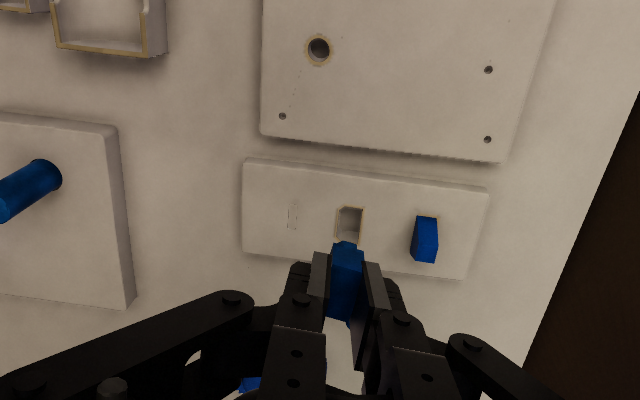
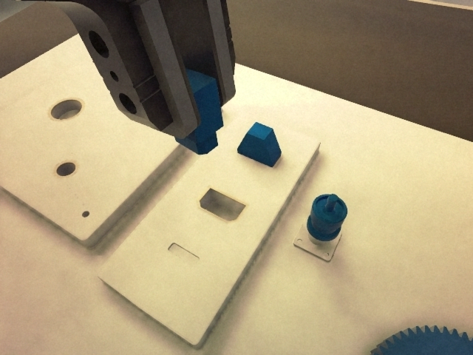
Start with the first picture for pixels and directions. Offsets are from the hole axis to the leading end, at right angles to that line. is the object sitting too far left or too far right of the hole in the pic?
too far left
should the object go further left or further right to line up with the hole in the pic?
further right
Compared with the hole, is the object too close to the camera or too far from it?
Too close
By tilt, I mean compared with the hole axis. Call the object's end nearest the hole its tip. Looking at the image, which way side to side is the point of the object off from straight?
Left
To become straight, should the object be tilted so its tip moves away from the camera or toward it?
It should be tilted so its tip moves toward the camera.
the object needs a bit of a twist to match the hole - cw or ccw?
ccw
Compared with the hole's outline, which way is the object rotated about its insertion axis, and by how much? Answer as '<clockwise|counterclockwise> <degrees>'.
clockwise 11
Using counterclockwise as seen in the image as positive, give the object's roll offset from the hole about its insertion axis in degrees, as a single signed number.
-11
